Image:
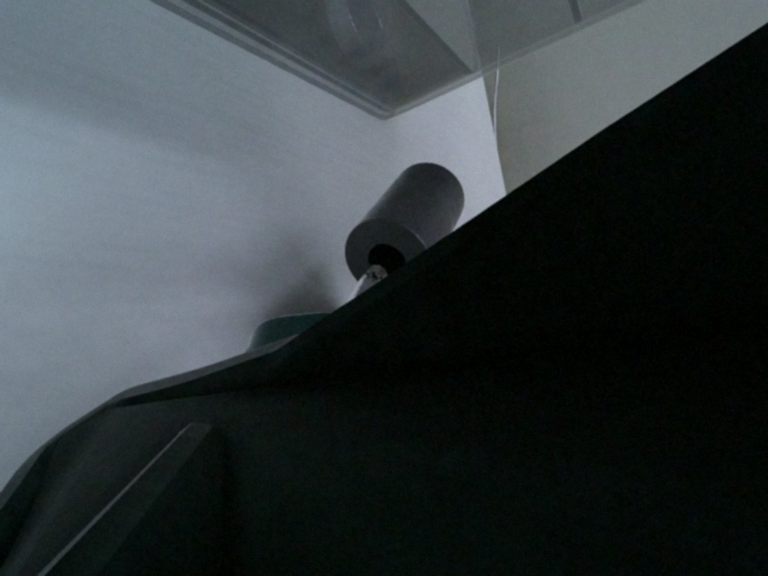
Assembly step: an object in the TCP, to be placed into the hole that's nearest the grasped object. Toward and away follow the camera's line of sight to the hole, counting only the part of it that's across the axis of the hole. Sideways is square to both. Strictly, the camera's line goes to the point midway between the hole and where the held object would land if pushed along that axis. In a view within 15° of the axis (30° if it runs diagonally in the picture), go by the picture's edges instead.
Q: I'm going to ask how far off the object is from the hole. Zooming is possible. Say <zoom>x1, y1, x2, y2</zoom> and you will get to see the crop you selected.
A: <zoom>330, 210, 430, 310</zoom>
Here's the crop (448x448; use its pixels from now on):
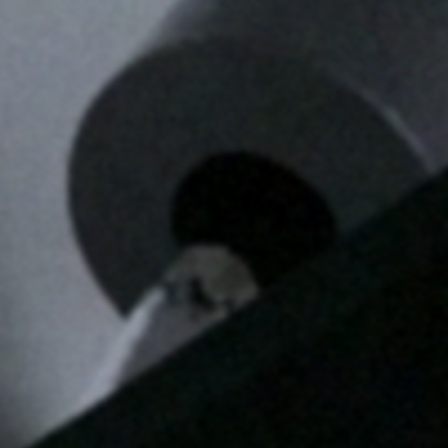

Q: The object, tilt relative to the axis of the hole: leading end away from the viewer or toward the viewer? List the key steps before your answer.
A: If it were straight, the object would be seen about 39° from end-on
It's seen about 32° from end-on
Its tail end leans 39 - 32 = 7° toward the viewer, so its leading end points away from the viewer
Answer: away

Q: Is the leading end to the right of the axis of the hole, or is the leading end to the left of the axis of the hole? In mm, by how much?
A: left, 0.5 mm

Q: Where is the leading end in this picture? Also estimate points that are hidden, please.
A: (223, 263)

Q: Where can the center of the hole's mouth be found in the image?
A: (253, 232)

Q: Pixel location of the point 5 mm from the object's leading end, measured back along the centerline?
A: (200, 305)

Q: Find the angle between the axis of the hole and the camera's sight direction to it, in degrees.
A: 37°

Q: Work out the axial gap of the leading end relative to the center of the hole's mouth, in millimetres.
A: 4.3 mm

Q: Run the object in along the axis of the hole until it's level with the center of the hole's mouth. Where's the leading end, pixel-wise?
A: (248, 226)

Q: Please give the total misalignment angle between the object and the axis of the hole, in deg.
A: 7°
